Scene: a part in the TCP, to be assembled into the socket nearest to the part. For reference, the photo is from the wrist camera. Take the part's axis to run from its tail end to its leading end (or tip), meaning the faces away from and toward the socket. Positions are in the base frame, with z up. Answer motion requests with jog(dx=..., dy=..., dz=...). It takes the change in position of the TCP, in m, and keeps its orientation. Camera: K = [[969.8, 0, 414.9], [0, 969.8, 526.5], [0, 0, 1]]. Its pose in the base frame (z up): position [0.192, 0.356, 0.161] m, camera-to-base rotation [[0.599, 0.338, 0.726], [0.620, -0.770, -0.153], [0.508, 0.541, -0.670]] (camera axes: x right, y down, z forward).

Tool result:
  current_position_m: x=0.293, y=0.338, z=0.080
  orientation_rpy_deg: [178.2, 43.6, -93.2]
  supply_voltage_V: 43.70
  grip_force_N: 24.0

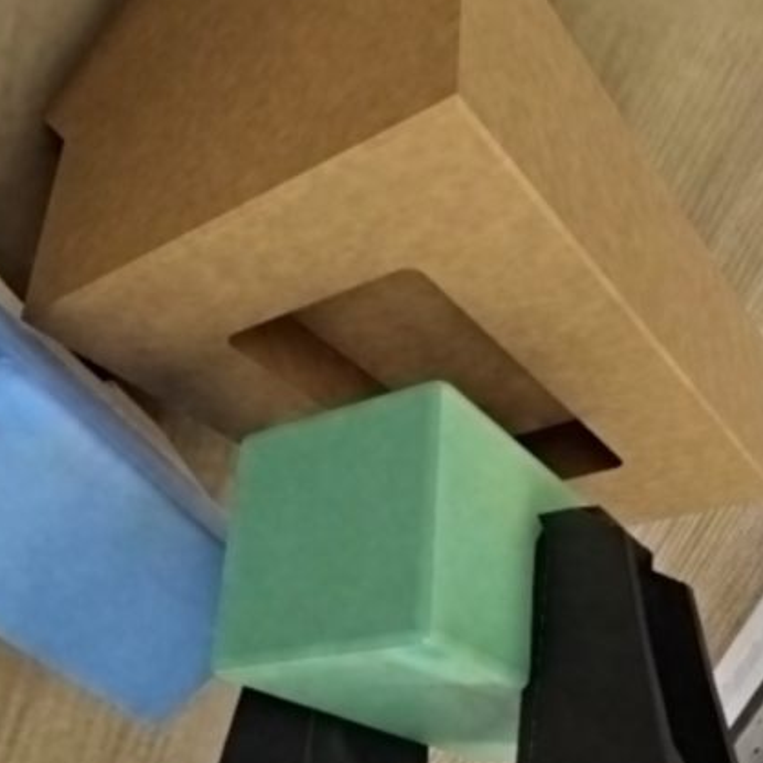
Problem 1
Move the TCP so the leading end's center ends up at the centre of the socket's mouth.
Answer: jog(dx=0.000, dy=0.007, dz=-0.014)
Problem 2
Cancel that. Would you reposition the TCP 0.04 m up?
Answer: jog(dx=0.000, dy=0.000, dz=0.040)
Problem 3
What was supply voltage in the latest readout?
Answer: 43.70 V
